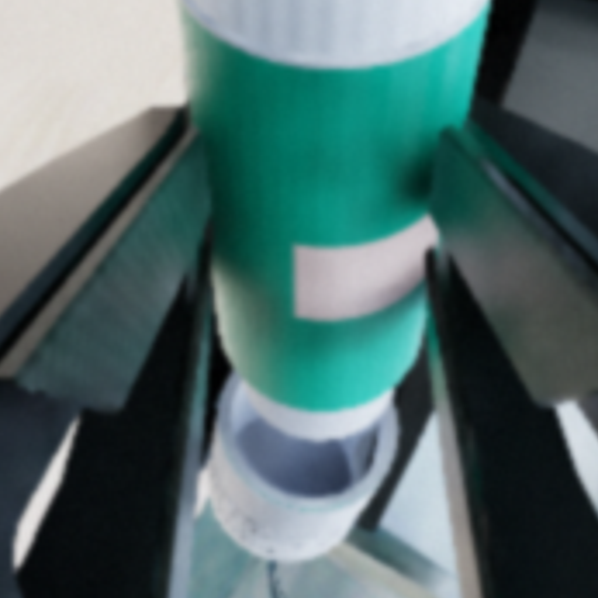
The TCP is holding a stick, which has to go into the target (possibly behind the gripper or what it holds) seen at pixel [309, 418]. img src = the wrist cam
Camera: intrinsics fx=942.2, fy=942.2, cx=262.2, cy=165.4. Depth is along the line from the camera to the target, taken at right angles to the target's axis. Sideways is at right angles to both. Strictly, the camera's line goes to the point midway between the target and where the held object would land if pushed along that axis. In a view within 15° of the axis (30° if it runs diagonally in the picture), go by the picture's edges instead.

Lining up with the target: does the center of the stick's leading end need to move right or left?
right
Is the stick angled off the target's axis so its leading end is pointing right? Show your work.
Leading end at (318, 366)
50 mm back along its center line: (327, 99)
If it were straight, that would be at (402, 135)
The difference has a component of 83.2 px left
At about 11.62 px/mm, that's 83.2 / 11.62 = 7.2 mm
Its tail end leans asin(7.2 / 50) = 8° that way, so its leading end points right
Answer: yes
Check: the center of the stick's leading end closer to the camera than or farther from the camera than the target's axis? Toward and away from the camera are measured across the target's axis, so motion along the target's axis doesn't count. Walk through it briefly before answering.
Leading end at (318, 366), target at (309, 418)
Gap along the axis ≈ 10.6 mm
Pushed straight in, it lands at (307, 396)
Its miss has a component of 19.8 px farther from the camera
Scale that way ≈ 6.95 px/mm
Offset = 19.8 / 6.95 = 2.8 mm
Answer: farther
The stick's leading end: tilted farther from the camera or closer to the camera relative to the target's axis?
closer
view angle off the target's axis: 21°
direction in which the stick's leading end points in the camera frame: [0.03, 0.63, 0.78]
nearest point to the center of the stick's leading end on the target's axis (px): (320, 389)
